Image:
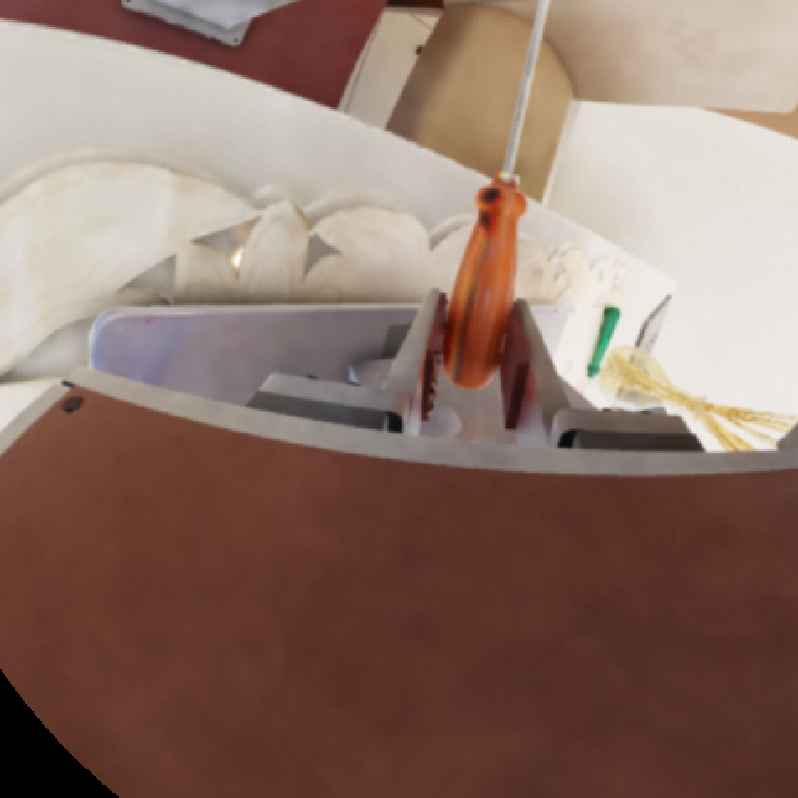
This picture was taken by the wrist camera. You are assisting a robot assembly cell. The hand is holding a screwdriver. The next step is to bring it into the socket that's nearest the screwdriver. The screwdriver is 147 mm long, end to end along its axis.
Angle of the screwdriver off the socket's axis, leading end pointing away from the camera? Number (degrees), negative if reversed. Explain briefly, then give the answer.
If it were straight, the screwdriver would be seen about 56° from end-on
It's seen about 66° from end-on
Its back end leans 66 - 56 = 10° away from the camera, so its leading end points towards the camera
=> -10

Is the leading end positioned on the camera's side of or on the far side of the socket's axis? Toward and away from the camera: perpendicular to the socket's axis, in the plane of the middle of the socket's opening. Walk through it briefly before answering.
Leading end at [465, 384], socket at [427, 420]
Gap along the axis ≈ 15.3 mm
Pushed straight in, it lands at [459, 419]
Its miss has a component of 6.6 px away from the camera
Scale that way ≈ 1.77 px/mm
Offset = 6.6 / 1.77 = 3.7 mm
=> far side

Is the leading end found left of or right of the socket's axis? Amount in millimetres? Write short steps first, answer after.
Leading end at [465, 384], socket at [427, 420]
Gap along the axis ≈ 15.3 mm
Pushed straight in, it lands at [459, 419]
Its miss has a component of 31.7 px right
Scale that way ≈ 2.83 px/mm
Offset = 31.7 / 2.83 = 11.2 mm
=> 11.2 mm right

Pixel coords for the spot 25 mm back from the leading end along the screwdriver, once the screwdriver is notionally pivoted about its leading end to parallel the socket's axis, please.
[478, 318]
